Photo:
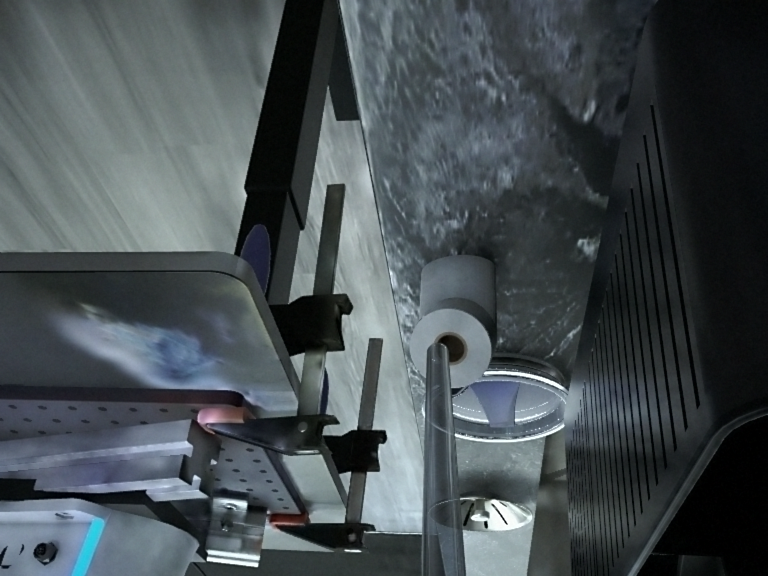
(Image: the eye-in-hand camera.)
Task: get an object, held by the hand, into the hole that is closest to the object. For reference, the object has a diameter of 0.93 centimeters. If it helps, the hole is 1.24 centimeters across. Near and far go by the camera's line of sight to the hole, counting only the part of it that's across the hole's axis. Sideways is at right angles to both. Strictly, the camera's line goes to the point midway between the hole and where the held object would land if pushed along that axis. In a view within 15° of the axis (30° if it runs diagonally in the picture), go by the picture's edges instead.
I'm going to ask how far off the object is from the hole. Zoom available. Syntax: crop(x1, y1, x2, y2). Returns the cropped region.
crop(400, 300, 500, 400)
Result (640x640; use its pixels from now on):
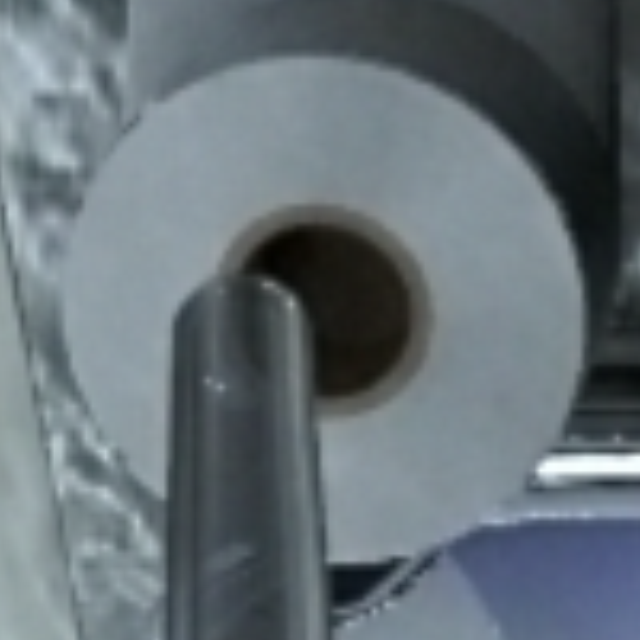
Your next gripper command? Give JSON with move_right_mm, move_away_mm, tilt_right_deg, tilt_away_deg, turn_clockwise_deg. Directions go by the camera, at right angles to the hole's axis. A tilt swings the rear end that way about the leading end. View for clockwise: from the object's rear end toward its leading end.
{"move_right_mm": 3.6, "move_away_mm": -2.2, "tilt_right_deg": -8, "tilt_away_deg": 8, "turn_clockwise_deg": 0}
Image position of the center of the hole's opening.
(320,311)
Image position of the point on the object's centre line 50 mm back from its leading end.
(246,573)
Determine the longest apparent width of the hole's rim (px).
186 px
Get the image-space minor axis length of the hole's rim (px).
173 px
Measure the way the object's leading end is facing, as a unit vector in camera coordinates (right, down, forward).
[0.06, -0.18, 0.98]
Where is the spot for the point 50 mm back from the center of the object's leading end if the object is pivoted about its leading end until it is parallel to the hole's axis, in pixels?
(76,604)
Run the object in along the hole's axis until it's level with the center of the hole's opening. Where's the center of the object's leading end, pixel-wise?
(259,310)
